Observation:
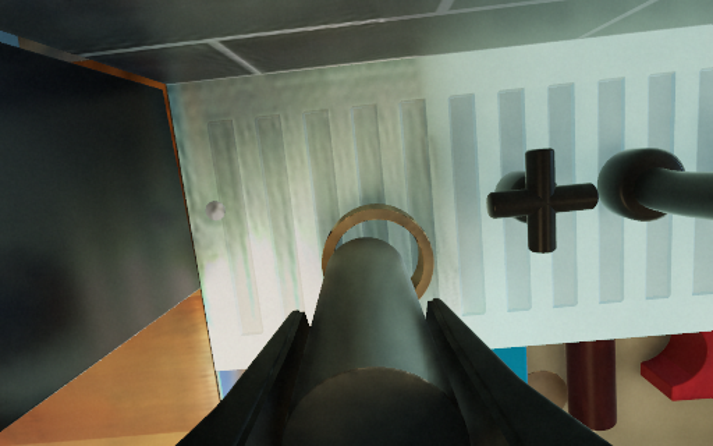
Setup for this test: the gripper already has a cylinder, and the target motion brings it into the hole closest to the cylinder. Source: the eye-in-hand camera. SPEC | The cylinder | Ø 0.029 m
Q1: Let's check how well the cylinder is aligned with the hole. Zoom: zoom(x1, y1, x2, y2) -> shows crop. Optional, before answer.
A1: zoom(230, 126, 550, 446)
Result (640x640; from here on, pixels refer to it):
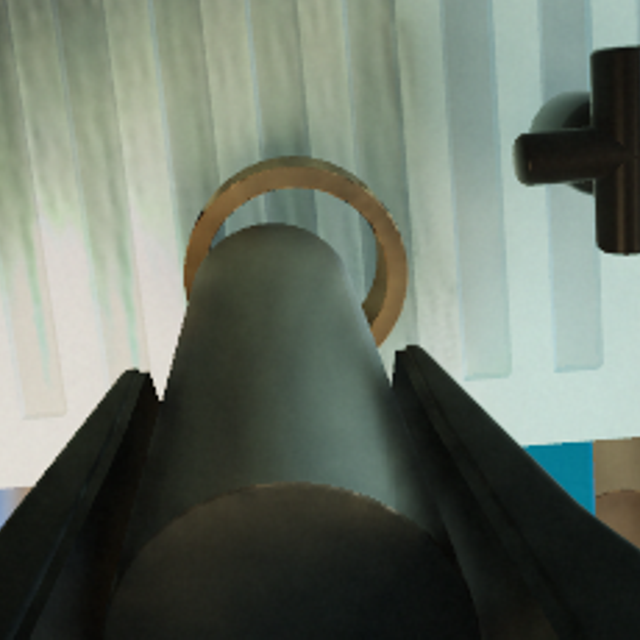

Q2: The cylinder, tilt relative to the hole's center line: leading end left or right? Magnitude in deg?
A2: Left, 1 deg

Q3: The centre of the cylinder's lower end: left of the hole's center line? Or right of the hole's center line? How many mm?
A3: Left, 4.4 mm

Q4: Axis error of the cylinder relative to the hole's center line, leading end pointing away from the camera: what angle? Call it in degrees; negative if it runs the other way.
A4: -1

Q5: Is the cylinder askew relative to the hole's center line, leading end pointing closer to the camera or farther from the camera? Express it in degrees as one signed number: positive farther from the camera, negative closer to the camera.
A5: -1

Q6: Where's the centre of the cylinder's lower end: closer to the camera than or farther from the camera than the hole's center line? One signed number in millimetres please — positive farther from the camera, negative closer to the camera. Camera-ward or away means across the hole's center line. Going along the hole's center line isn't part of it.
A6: 3.6

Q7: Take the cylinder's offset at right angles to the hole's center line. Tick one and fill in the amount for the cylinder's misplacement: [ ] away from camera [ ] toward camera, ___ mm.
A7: Away from camera, 3.6 mm
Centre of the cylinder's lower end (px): (272,302)
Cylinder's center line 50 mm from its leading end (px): (278,428)
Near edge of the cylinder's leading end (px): (267,222)
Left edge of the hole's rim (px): (204,283)
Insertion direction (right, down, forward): [0.02, -0.17, 0.99]
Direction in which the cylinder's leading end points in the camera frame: [0.01, -0.18, 0.98]
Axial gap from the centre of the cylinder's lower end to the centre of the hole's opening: 1.9 mm
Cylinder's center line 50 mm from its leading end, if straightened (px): (273,424)
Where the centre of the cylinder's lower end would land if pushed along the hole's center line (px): (272,298)
